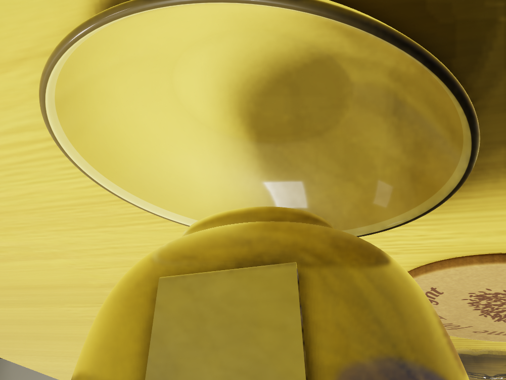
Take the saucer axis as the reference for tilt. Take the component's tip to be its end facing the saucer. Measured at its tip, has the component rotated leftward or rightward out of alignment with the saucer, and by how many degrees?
Leftward, 10°
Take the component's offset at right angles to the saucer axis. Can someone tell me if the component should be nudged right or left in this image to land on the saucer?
It should be nudged left.
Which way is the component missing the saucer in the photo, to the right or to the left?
It's missing it to the right.
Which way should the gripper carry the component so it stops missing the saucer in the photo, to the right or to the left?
It should carry it to the left.
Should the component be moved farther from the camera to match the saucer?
No
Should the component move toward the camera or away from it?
toward
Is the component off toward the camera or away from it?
away
